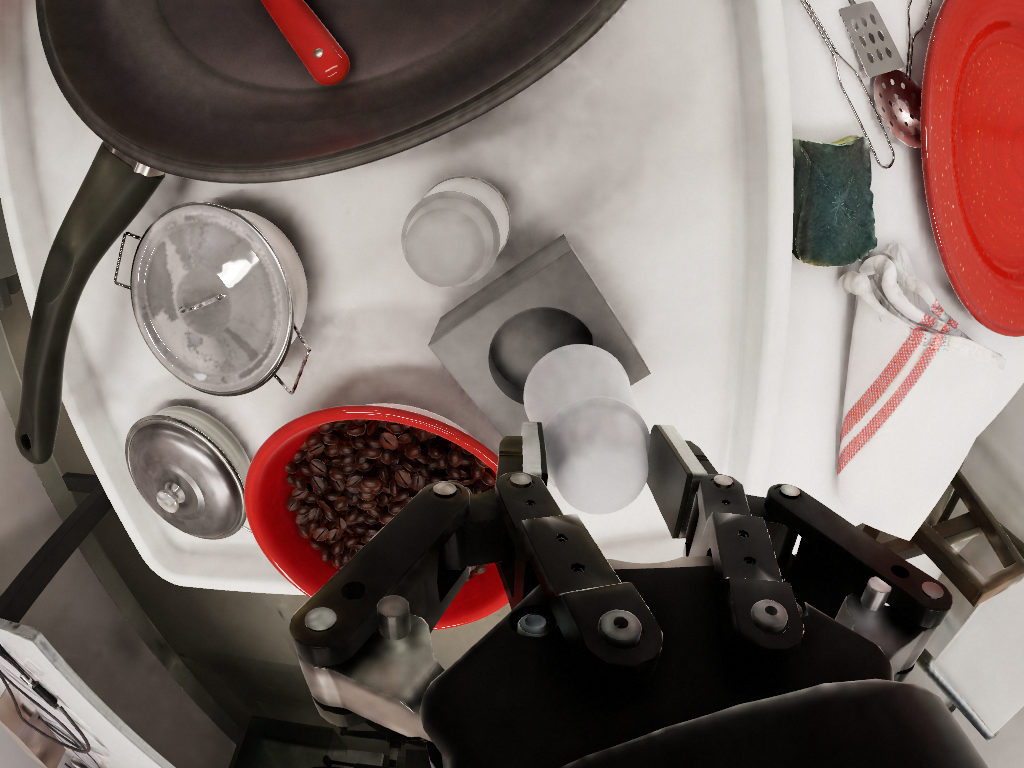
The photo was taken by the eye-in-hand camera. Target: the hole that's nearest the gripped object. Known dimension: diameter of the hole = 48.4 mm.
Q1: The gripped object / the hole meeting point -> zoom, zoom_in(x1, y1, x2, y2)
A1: zoom_in(380, 200, 760, 580)
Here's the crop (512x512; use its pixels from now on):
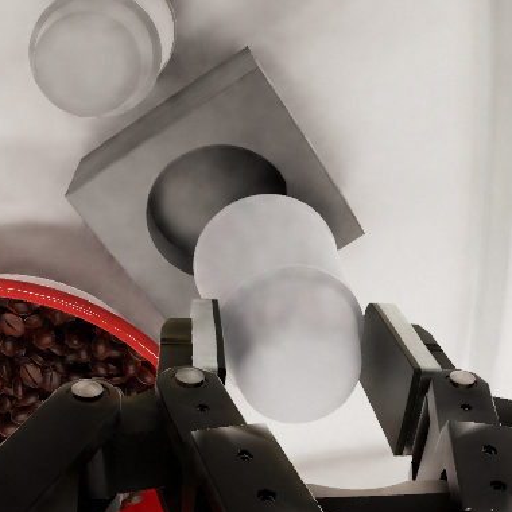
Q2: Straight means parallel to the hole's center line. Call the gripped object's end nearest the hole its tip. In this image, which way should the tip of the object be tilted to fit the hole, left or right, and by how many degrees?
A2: Right, 2 degrees
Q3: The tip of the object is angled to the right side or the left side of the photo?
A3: It is angled to the left side.
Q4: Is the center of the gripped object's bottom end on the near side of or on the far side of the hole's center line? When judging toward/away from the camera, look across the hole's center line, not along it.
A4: far side
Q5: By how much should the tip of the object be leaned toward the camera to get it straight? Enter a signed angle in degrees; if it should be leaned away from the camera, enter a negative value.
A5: 5°
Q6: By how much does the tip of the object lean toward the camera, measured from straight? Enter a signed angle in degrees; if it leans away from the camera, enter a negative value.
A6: -5°
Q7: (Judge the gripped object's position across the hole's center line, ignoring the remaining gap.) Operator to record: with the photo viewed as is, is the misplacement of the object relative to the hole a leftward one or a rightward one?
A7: Rightward
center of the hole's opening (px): (219, 215)
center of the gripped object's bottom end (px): (265, 263)
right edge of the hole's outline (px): (292, 202)
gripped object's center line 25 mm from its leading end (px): (276, 296)
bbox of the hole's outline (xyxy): [146, 144, 293, 279]
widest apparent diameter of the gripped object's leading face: 144 px
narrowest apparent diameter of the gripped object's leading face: 132 px
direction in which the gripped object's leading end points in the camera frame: [-0.01, -0.35, 0.94]
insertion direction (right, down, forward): [0.01, -0.43, 0.90]
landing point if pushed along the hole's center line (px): (261, 244)
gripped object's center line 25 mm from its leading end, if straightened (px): (274, 303)
